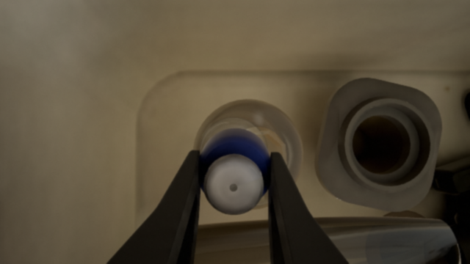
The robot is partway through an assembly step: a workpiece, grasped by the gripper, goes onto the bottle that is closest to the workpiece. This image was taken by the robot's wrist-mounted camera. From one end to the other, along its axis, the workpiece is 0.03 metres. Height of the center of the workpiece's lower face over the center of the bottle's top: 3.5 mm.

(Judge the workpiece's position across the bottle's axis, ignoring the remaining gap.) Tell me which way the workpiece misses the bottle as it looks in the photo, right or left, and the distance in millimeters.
Left, 10.3 millimeters
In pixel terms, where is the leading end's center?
[235, 162]
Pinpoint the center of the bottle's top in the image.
[261, 156]
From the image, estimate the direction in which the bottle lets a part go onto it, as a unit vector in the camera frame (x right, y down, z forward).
[-0.06, 0.04, 1.00]
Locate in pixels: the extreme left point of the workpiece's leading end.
[200, 161]
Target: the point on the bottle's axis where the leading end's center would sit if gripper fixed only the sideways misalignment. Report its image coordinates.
[262, 156]
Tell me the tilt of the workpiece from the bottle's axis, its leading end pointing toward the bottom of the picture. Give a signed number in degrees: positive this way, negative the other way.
-13
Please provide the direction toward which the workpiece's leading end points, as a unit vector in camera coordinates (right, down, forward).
[0.02, -0.18, 0.98]
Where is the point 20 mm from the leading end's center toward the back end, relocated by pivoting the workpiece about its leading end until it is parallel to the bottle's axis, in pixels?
[239, 164]
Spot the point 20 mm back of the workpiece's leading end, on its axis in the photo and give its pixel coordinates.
[234, 178]
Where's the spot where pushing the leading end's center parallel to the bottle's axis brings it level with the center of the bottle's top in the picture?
[234, 162]
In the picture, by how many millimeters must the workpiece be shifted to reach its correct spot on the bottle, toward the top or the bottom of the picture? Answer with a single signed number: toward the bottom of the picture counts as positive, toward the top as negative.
-2.2 mm
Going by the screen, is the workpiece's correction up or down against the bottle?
The correction is up on the screen.
